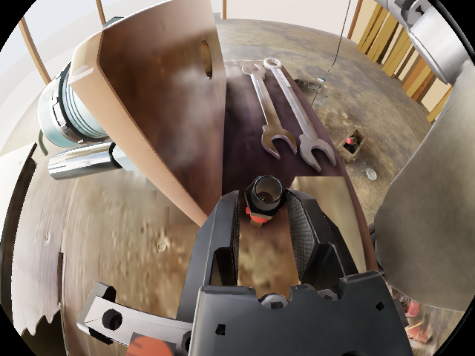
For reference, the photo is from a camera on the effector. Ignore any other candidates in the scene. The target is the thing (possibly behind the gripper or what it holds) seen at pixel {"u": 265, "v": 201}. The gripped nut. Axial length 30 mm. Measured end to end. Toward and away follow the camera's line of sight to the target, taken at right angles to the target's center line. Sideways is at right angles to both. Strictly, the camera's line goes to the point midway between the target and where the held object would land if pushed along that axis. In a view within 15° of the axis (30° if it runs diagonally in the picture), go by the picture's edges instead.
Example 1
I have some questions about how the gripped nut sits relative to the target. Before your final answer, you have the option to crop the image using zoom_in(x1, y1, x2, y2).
zoom_in(210, 140, 310, 240)
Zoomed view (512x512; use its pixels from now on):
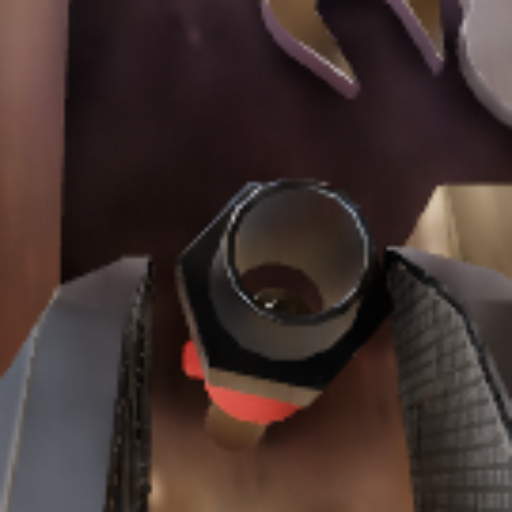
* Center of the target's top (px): [281, 313]
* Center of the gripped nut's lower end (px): [274, 312]
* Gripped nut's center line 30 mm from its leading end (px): [300, 249]
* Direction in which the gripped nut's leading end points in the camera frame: [0.05, 0.32, 0.95]
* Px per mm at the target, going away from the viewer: 6.6
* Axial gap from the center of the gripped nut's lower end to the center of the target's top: 10.3 mm
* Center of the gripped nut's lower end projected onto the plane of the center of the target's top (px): [262, 343]

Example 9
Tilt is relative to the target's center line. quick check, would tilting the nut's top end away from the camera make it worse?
no

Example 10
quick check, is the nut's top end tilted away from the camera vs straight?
no

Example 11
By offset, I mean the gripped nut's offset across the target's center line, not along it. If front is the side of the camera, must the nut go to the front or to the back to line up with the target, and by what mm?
To the back, 5.2 mm.

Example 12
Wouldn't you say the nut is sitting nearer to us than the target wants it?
Yes
